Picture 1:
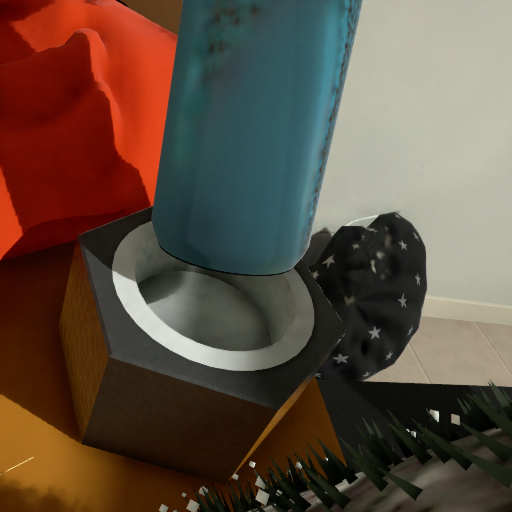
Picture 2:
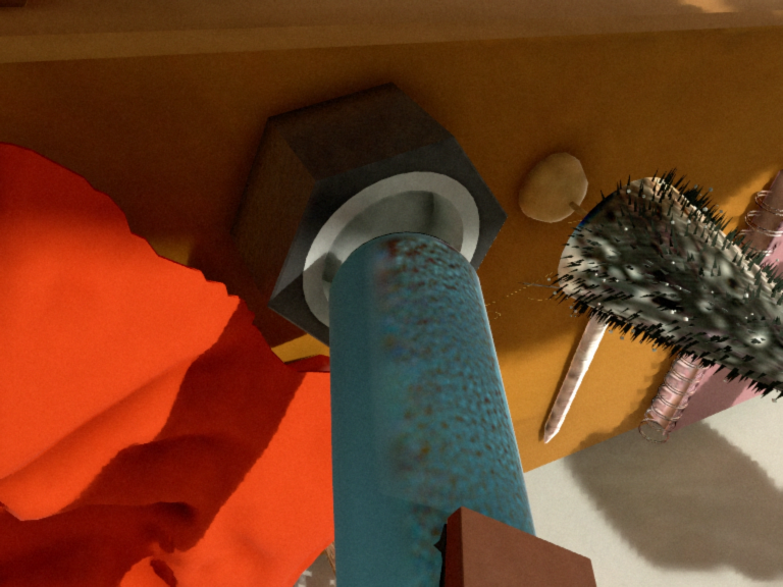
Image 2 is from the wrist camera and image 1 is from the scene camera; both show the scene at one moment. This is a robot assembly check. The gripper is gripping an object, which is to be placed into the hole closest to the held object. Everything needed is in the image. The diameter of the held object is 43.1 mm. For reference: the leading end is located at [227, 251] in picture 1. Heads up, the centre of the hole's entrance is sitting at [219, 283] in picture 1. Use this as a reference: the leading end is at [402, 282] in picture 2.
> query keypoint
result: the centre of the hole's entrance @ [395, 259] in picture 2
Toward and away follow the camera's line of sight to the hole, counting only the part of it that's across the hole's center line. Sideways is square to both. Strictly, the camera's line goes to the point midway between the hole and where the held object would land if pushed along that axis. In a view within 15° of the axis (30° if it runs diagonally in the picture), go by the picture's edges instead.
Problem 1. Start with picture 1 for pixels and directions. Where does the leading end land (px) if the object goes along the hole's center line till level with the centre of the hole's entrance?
[215, 276]
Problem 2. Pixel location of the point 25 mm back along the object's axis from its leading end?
[243, 161]
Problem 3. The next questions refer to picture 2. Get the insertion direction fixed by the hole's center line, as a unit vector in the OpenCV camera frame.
[-0.45, -0.61, 0.66]
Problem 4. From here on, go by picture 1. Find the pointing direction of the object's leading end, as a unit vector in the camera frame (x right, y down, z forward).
[-0.19, 0.93, 0.31]
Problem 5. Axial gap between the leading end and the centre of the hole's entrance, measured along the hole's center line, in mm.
9.9 mm
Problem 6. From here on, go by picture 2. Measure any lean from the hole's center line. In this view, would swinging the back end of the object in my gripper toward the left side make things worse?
Yes
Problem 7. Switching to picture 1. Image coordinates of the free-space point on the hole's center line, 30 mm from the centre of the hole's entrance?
[257, 200]
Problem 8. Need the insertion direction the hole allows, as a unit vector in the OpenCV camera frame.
[-0.36, 0.73, 0.58]
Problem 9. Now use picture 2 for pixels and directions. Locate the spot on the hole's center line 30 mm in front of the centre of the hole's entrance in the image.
[445, 322]
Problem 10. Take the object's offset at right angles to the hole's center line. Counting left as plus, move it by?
-2.5 mm
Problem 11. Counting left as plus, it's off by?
2.5 mm
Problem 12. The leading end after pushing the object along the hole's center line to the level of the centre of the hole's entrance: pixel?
[387, 262]
